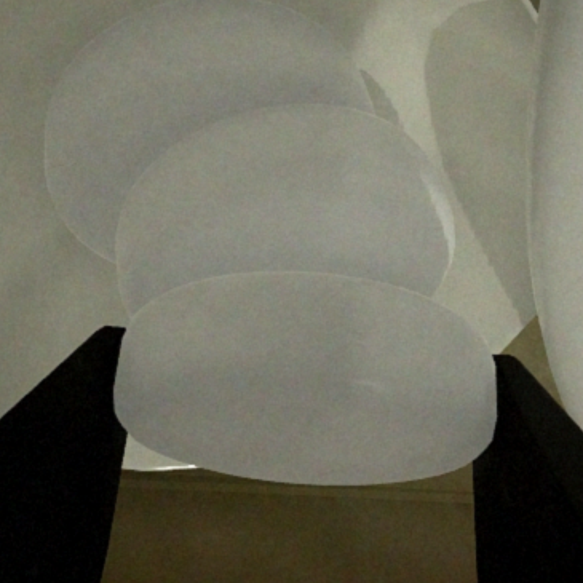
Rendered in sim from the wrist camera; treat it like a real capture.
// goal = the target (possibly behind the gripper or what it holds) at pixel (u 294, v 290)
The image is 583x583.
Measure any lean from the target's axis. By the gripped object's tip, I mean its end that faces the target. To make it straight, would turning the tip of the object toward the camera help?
No
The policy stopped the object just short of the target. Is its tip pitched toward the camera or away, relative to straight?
Its tip is pitched toward the camera.
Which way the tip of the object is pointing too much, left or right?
It points too much to the right.
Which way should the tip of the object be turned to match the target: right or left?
Left
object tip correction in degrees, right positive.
-16
